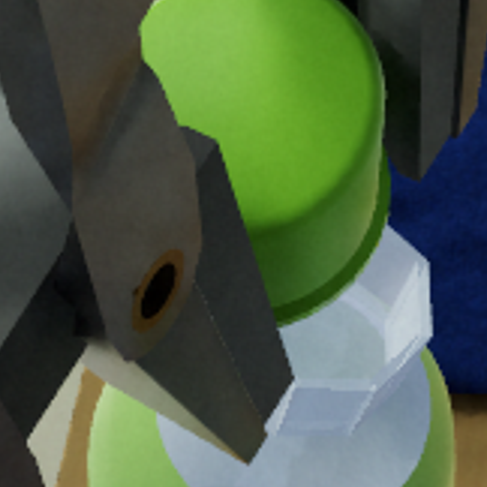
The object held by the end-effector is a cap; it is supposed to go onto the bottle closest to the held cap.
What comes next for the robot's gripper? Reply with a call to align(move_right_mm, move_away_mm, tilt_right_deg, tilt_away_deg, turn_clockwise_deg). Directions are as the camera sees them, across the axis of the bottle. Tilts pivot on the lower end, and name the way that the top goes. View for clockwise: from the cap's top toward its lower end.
align(12.9, -4.5, 8, 7, 0)
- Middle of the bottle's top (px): (332, 296)
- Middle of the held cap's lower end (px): (250, 200)
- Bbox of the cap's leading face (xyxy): [118, 72, 388, 331]
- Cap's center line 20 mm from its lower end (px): (235, 112)
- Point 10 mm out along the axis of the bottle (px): (346, 258)
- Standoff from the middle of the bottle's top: 9.8 mm
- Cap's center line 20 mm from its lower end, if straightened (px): (268, 95)
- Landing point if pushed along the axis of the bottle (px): (243, 240)
